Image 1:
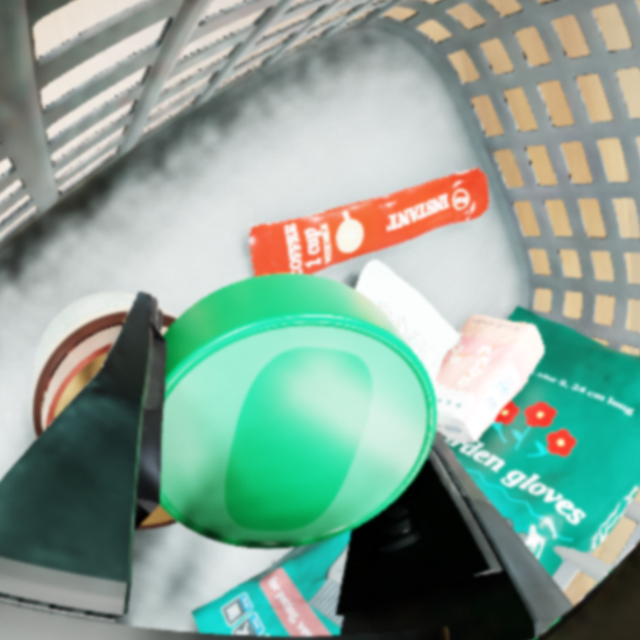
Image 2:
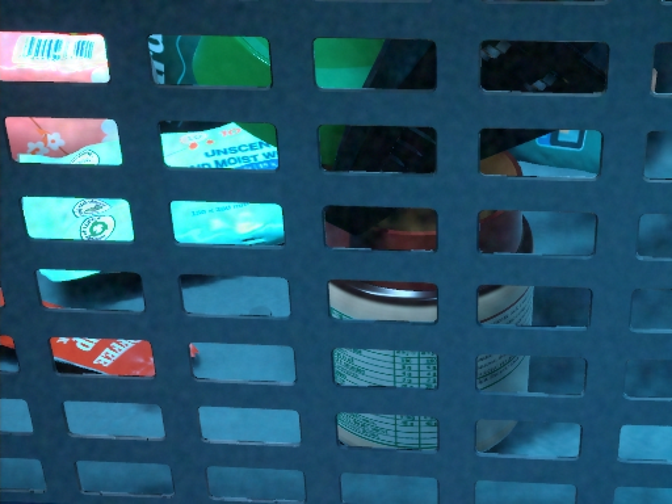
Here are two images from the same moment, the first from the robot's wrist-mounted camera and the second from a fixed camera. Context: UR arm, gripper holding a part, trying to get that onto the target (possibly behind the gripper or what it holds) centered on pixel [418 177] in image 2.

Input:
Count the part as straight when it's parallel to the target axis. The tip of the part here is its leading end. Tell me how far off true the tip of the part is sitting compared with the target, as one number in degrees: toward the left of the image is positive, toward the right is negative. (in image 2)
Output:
23°

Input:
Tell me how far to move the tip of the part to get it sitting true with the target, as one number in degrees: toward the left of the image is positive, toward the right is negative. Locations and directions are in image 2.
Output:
-23°

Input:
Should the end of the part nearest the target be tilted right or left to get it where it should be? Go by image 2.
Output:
right

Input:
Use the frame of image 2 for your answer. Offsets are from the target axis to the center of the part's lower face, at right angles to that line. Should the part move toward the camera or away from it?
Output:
toward

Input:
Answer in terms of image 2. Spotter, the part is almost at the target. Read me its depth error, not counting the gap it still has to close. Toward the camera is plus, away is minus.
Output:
-8 mm

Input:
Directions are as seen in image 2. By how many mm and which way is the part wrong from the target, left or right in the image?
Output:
31 mm left

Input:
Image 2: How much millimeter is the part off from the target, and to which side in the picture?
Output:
31 mm to the left
